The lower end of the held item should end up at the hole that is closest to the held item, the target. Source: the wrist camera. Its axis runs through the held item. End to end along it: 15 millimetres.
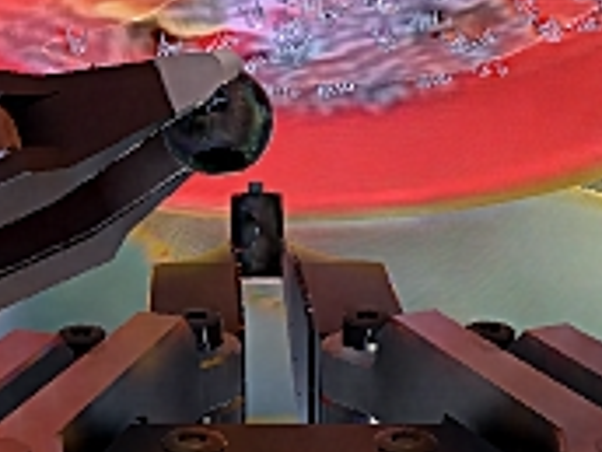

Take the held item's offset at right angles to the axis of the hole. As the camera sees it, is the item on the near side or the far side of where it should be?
the near side
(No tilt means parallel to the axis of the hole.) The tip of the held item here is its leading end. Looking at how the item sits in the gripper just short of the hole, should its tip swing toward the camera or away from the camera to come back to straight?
Its tip should swing 16° away from the camera.
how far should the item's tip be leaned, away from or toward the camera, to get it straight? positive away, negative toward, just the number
+16°
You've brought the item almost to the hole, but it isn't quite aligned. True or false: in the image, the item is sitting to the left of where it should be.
False
